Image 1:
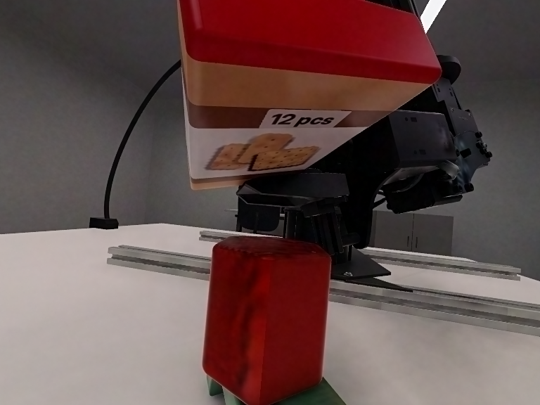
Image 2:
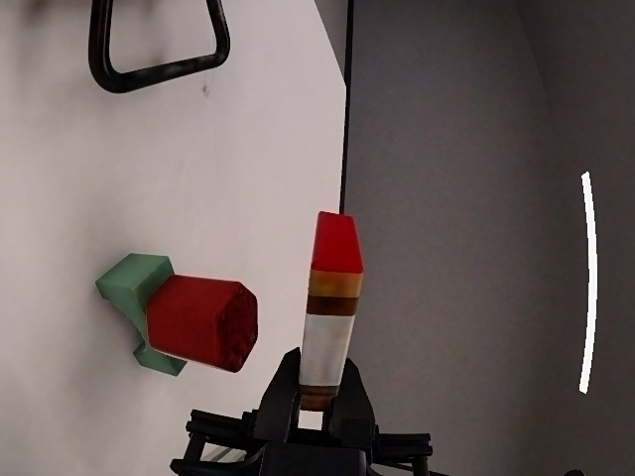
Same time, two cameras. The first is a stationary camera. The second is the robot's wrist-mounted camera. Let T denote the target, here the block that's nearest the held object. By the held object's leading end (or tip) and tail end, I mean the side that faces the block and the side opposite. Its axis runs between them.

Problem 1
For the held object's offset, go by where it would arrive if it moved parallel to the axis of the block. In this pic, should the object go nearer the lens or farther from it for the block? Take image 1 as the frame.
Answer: Farther
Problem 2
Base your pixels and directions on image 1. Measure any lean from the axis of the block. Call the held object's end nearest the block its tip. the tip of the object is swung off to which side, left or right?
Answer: right
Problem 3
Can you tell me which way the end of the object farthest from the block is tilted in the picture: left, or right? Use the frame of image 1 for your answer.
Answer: Left
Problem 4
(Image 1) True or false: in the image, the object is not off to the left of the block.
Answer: False
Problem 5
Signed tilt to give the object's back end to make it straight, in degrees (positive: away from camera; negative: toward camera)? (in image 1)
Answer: -5.8°
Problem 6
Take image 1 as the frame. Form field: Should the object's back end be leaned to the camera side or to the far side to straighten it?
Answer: The back end should be leaned 5.8° to the camera side.
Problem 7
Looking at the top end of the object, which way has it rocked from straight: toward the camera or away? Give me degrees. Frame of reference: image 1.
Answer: Away from the camera, 5.8°
